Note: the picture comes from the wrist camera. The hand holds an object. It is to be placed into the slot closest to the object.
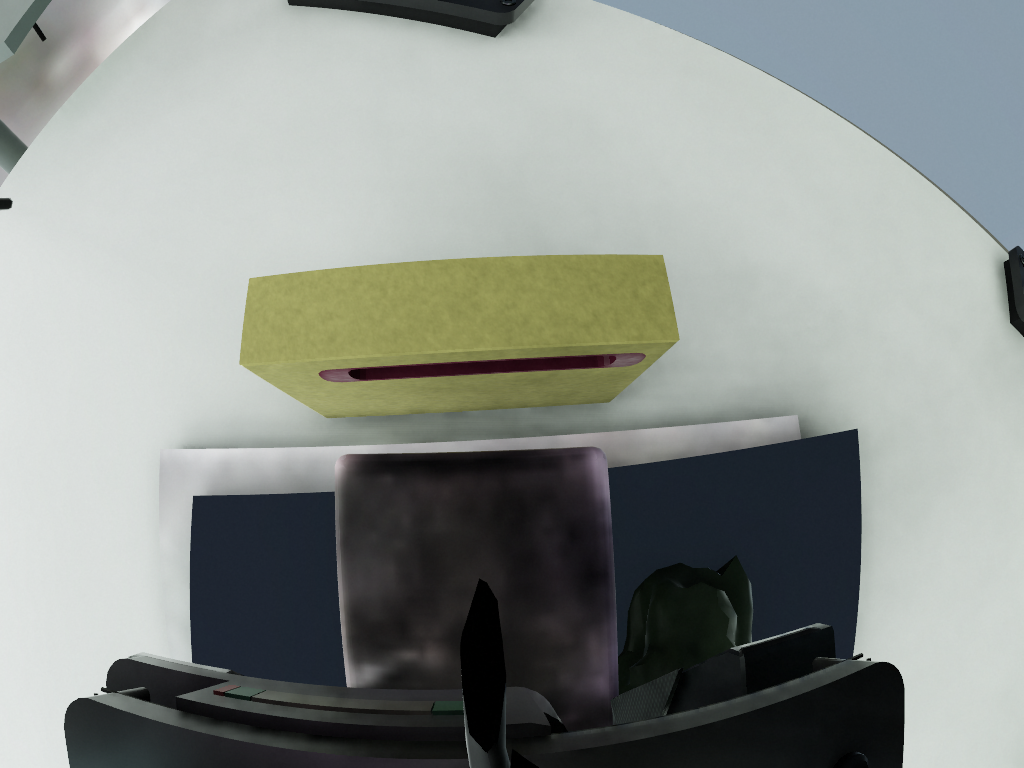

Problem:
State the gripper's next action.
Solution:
Shift the object 4.9 mm right. Then slide it straight in.
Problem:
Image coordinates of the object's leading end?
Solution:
(469, 451)
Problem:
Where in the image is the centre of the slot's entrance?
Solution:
(482, 367)
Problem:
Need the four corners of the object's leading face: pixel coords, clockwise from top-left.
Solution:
(335, 452), (604, 443), (597, 447), (342, 455)
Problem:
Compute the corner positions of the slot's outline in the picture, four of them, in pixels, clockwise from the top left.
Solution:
(344, 369), (620, 354), (610, 366), (354, 380)
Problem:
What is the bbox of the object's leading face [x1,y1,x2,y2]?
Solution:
[335, 443, 604, 455]
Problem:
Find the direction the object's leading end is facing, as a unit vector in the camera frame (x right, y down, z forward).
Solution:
[-0.05, -0.97, 0.25]
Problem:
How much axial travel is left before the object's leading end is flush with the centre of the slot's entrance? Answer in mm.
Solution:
23.8 mm
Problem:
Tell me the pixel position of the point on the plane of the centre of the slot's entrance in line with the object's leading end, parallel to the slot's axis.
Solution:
(465, 368)
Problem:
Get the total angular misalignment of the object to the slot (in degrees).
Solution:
1°
